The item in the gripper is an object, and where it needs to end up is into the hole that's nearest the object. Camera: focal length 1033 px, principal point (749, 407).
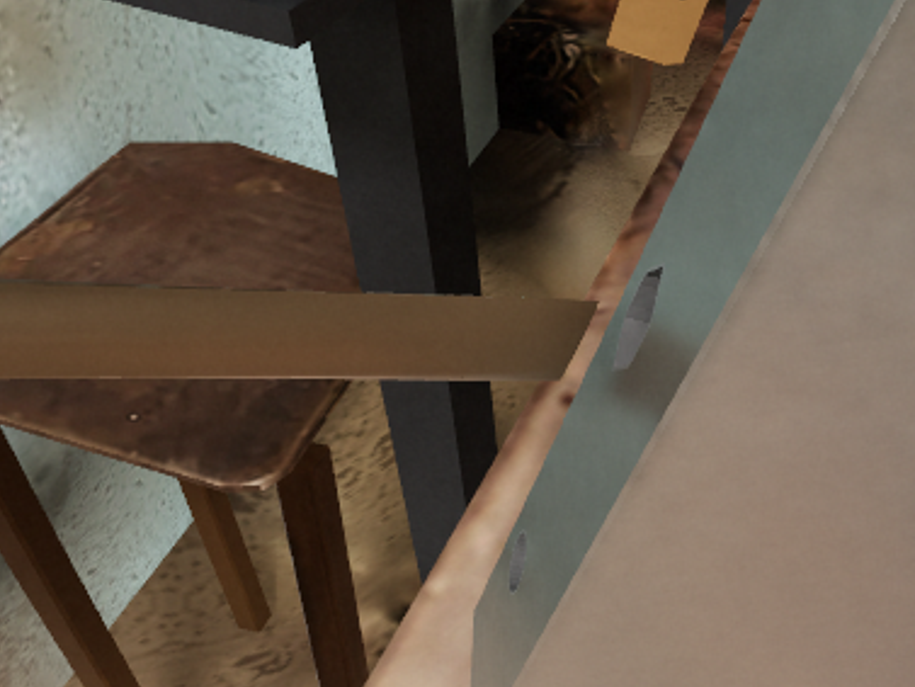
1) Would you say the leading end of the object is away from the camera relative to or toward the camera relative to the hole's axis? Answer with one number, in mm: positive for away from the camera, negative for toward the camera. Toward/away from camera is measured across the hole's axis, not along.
9.0

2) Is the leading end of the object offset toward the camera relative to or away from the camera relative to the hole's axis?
Away

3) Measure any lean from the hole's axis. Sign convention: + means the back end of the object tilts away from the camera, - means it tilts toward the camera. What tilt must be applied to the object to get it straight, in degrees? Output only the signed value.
+19

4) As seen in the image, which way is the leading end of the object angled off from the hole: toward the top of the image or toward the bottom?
top

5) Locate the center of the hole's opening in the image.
(637, 318)

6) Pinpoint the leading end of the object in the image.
(579, 341)

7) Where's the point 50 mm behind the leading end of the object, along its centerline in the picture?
(95, 331)

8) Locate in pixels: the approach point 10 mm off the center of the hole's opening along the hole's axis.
(552, 297)

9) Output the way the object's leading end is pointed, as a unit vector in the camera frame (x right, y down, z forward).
[0.75, -0.02, 0.66]

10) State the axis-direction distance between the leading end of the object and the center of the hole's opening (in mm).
3.8 mm

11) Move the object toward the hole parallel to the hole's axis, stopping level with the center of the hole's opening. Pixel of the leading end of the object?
(608, 348)

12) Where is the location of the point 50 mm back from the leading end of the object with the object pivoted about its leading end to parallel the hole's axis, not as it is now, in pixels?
(107, 229)

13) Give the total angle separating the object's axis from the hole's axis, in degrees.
21 degrees
